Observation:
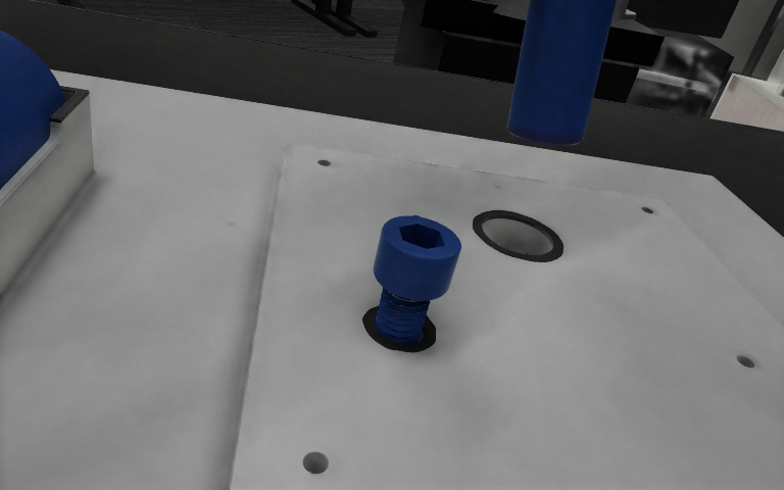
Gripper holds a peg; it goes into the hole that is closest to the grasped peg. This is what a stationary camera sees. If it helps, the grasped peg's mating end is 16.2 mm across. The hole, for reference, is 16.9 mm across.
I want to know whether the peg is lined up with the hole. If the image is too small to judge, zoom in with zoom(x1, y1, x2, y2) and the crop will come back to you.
zoom(320, 0, 740, 420)
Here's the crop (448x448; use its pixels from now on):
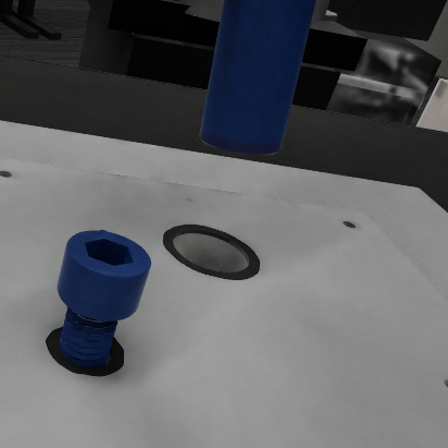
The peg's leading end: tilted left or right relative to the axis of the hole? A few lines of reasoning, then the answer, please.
Leading end at (239, 144)
20 mm back along its center line: (261, 39)
If it were straight, that would be at (274, 43)
The difference has a component of 14.2 px left
At about 5.48 px/mm, that's 14.2 / 5.48 = 2.6 mm
Its back end leans asin(2.6 / 20) = 7° that way, so its leading end points right
Answer: Right
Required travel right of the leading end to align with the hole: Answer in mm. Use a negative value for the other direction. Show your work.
Leading end at (239, 144), hole at (210, 250)
Gap along the axis ≈ 24.7 mm
Pushed straight in, it lands at (202, 248)
Its miss has a component of 8.5 px left
Scale that way ≈ 4.63 px/mm
Offset = 8.5 / 4.63 = 1.8 mm
Answer: 1.8
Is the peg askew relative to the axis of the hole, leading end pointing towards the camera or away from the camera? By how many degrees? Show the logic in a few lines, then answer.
Leading end at (239, 144)
20 mm back along its center line: (261, 39)
If it were straight, that would be at (274, 43)
The difference has a component of 1.4 px away from the camera
At about 1.0 px/mm, that's 1.4 / 1.0 = 1.4 mm
Its back end leans asin(1.4 / 20) = 4° that way, so its leading end points towards the camera
Answer: Towards, 4°
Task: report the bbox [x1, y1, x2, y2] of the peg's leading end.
[198, 133, 280, 156]
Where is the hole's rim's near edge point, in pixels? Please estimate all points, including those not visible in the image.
(204, 268)
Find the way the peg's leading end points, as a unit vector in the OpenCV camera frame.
[-0.10, 0.90, 0.43]
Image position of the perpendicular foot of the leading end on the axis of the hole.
(248, 146)
